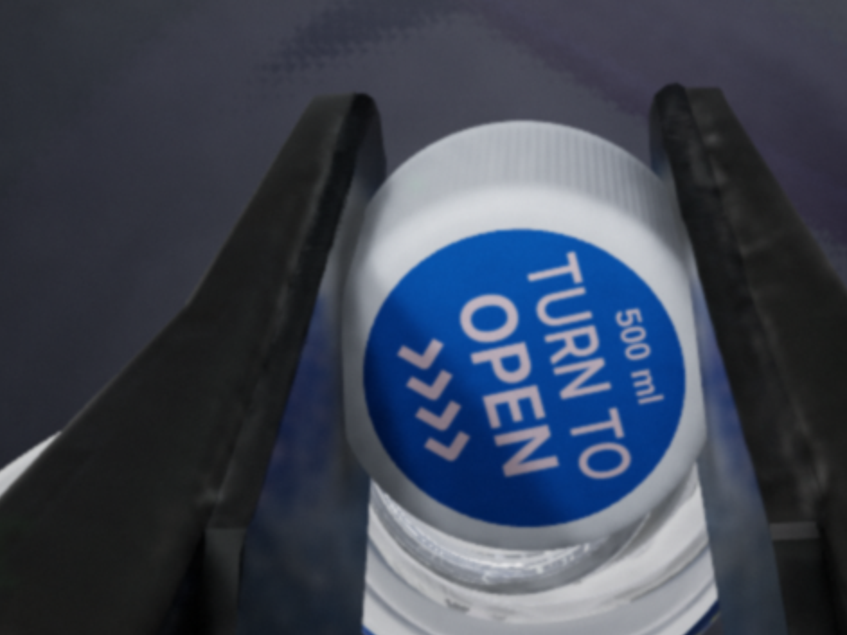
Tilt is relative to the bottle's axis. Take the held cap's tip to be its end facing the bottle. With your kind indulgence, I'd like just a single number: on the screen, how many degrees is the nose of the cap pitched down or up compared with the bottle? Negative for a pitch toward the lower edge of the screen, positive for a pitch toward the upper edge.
+27°

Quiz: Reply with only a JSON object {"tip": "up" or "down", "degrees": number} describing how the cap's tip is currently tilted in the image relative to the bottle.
{"tip": "up", "degrees": 27}

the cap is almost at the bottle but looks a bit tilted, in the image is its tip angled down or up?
its tip is angled up.

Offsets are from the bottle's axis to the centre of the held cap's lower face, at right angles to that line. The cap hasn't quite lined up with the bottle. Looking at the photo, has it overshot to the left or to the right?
It has overshot to the right.

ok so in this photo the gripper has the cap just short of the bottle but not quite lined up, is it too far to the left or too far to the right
too far to the right

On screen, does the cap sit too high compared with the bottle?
Yes

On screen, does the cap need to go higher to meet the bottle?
No

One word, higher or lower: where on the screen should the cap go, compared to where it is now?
lower
